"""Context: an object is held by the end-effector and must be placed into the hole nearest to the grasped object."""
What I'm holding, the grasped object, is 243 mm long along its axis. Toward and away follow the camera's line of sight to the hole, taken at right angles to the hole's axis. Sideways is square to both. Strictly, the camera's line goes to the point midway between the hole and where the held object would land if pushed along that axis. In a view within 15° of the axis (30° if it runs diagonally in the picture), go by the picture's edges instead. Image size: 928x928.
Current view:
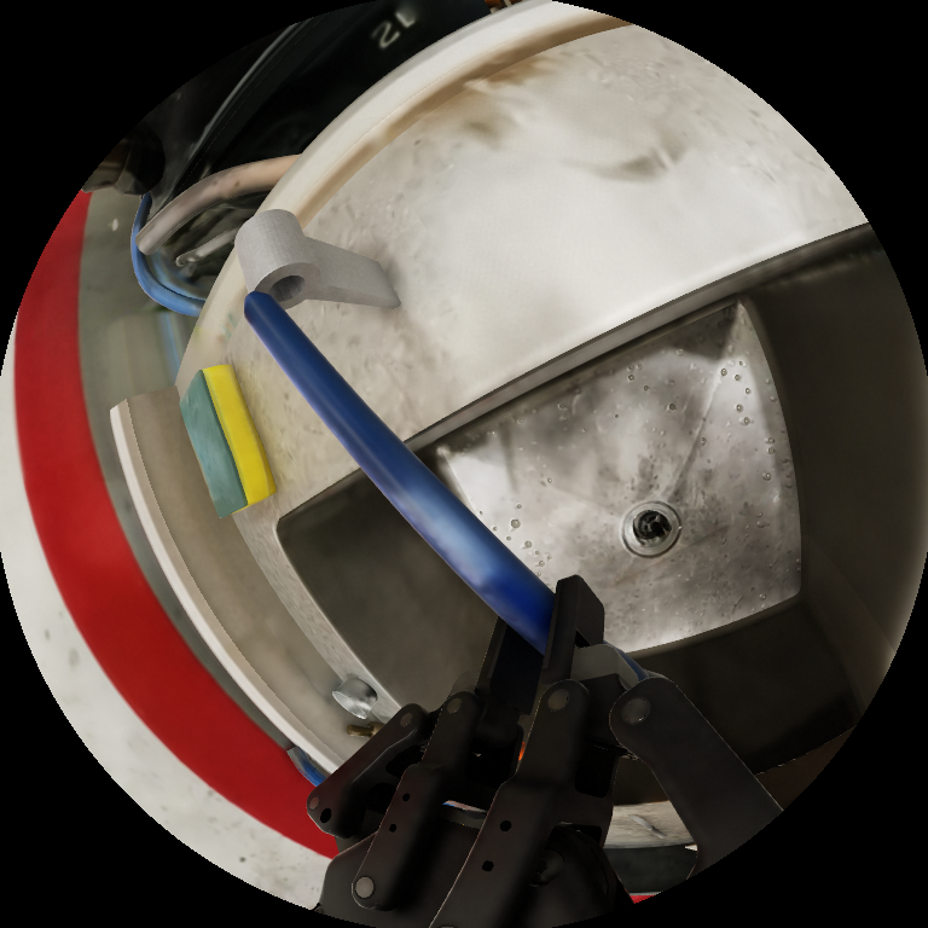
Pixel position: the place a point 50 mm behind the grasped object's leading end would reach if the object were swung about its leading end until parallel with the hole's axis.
(315, 452)
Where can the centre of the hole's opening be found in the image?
(287, 288)
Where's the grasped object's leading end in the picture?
(251, 297)
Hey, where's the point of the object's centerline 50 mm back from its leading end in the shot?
(356, 425)
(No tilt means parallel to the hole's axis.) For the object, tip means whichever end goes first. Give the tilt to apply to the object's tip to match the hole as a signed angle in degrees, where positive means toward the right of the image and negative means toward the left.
+14°
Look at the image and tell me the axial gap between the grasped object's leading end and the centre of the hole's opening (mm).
2.4 mm
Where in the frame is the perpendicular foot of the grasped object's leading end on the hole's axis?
(289, 294)
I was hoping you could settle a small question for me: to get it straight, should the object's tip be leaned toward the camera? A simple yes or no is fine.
No
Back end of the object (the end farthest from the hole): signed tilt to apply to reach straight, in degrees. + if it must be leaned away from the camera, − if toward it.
-2°
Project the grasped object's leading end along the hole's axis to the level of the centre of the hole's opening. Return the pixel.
(249, 292)
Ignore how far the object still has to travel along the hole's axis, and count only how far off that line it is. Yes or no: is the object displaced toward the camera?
Yes
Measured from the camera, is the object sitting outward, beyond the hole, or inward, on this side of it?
Inward
